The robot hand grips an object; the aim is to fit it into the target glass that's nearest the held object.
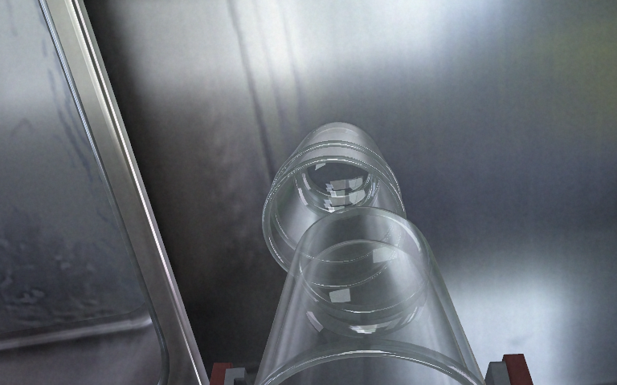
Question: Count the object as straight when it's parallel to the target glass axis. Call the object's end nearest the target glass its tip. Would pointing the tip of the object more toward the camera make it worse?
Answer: Yes
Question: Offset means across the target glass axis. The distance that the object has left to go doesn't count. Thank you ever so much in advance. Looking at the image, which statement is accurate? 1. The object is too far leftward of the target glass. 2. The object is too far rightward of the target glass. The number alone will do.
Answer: 2
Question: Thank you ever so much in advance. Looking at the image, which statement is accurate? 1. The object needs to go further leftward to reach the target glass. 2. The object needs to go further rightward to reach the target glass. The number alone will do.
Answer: 1
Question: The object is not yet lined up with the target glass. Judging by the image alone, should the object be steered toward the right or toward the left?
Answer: Toward the left
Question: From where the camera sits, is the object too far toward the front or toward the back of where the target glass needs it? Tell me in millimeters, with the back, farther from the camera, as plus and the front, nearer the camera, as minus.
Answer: -4.8 mm
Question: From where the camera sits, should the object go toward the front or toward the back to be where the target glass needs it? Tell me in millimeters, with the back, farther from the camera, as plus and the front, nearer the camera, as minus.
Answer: +4.8 mm
